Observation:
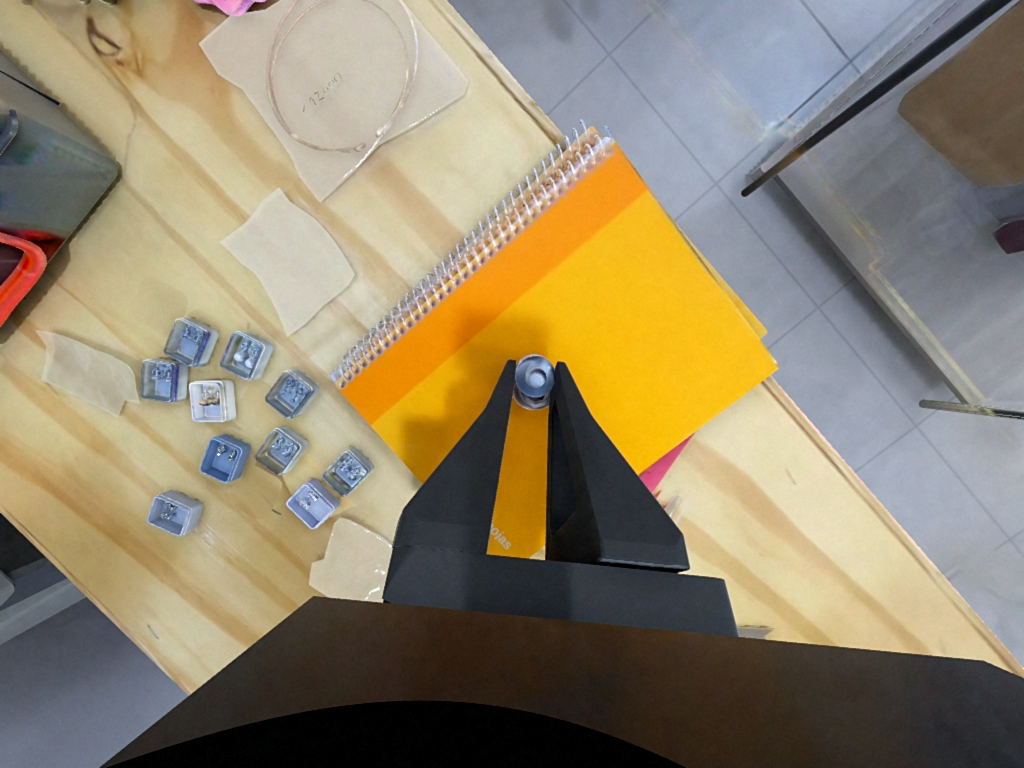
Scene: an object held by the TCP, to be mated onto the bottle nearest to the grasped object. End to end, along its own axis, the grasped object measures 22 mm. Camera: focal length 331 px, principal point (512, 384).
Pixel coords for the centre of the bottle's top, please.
(536, 392)
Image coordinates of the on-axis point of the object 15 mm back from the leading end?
(536, 377)
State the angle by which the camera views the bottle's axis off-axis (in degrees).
7
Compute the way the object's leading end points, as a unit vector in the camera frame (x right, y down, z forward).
[0.01, -0.08, 1.00]
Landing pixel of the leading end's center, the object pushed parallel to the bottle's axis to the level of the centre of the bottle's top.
(534, 374)
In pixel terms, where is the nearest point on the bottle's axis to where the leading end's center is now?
(536, 393)
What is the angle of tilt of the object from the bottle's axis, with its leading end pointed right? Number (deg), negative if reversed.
-2
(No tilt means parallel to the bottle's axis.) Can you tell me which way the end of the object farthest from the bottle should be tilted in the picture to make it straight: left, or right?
Left
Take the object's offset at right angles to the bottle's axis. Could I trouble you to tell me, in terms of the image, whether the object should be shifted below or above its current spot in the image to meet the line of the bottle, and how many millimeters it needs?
Below, 7.6 mm
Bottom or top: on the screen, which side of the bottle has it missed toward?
top
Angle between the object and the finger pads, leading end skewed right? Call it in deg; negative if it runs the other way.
1
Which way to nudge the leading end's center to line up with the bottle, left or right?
Right
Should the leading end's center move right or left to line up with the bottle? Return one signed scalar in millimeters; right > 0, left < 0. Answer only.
1.1
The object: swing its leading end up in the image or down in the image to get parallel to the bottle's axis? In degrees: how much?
1 degree up
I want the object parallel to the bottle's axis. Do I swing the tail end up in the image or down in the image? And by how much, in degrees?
1 degree down
